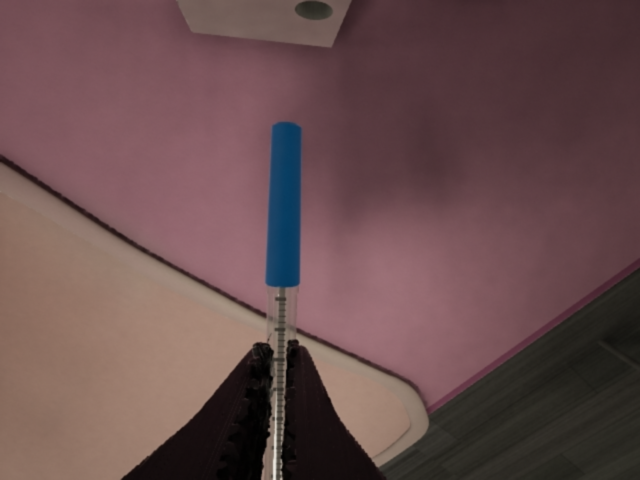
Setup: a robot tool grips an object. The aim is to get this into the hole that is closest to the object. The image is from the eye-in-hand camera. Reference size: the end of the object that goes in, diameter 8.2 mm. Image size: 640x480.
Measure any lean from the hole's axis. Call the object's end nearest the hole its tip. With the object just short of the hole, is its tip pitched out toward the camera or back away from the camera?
Back away from the camera
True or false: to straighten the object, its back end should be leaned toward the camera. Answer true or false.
false
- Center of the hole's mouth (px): [313, 10]
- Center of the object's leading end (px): [286, 124]
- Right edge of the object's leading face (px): [302, 125]
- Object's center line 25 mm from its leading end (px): [284, 223]
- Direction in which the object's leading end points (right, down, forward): [0.03, -1.00, -0.07]
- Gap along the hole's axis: 27.6 mm
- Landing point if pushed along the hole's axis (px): [291, 7]
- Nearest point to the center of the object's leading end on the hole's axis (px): [308, 126]
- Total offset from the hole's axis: 5.6 mm
